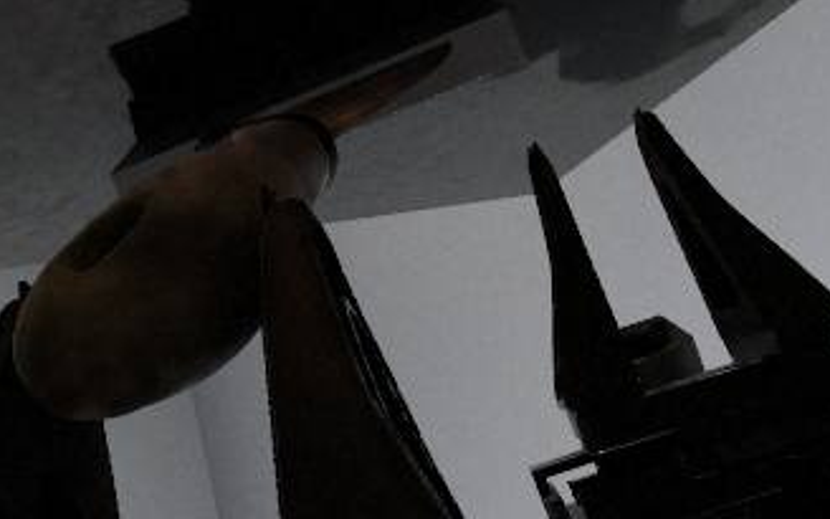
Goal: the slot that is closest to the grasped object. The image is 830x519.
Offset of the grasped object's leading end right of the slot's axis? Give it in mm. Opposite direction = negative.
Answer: +0.5
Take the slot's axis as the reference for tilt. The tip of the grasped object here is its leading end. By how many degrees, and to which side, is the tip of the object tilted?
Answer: 5° to the right
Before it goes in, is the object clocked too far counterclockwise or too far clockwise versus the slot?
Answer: counterclockwise
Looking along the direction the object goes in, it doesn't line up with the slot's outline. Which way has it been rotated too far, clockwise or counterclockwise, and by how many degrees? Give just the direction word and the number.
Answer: counterclockwise 2
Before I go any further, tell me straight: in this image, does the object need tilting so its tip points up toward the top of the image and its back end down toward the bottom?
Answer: Yes
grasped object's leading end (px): (323, 101)
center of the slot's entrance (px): (321, 97)
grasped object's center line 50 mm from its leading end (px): (300, 130)
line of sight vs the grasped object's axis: 10°
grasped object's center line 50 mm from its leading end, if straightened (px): (320, 142)
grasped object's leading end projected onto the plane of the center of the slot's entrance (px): (323, 99)
